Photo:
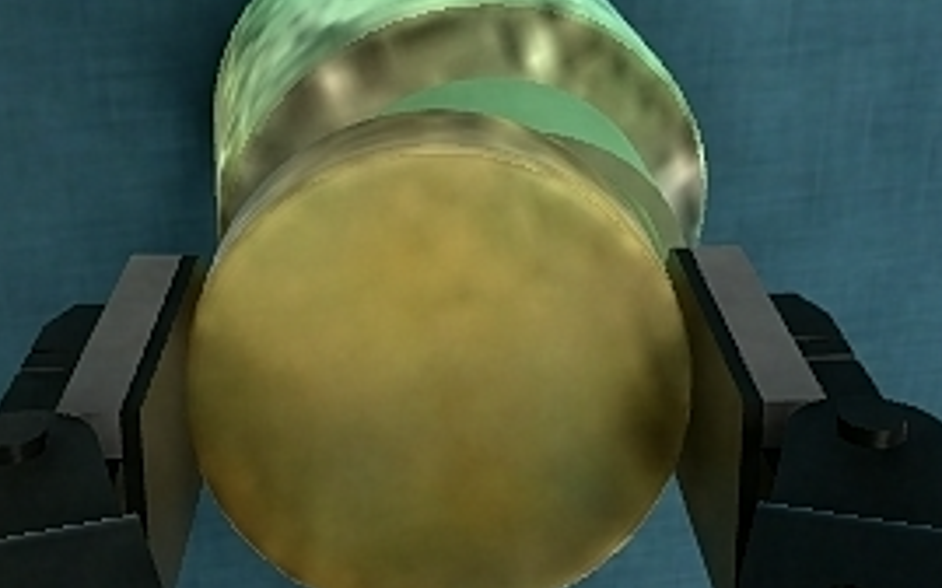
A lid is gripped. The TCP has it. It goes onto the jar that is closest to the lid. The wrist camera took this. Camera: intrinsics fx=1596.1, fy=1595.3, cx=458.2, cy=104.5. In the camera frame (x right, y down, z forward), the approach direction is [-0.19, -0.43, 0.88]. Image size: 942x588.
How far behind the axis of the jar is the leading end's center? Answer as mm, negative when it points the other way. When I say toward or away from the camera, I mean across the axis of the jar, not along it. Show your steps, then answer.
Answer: Leading end at (436, 335), jar at (500, 306)
Gap along the axis ≈ 9.0 mm
Pushed straight on, it lands at (422, 287)
Its miss has a component of 43.4 px toward the viewer
Scale that way ≈ 7.78 px/mm
Offset = 43.4 / 7.78 = 5.6 mm
Answer: -5.6
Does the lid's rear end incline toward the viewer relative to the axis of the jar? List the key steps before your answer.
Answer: Leading end at (436, 335)
10 mm back along its center line: (437, 375)
If it were straight, that would be at (455, 394)
The difference has a component of 21.5 px toward the viewer
At about 8.5 px/mm, that's 21.5 / 8.5 = 2.5 mm
Its rear end leans asin(2.5 / 10) = 14° that way, so its leading end points away from the viewer
Answer: yes
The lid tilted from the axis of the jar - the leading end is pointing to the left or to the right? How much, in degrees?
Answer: 5 deg right
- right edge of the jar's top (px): (685, 241)
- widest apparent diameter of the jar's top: 391 px
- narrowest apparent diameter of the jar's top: 320 px
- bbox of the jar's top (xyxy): [304, 131, 690, 464]
